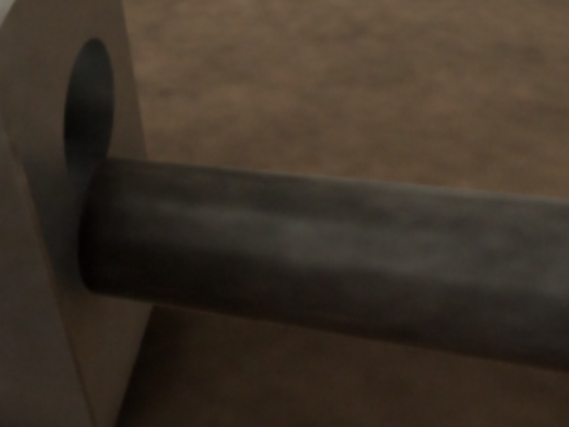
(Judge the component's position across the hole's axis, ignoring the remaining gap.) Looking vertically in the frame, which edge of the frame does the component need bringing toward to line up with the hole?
The top edge
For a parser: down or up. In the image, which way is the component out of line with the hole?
down
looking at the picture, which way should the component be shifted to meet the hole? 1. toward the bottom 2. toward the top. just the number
2
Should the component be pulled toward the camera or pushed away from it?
pulled
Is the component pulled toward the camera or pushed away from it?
pushed
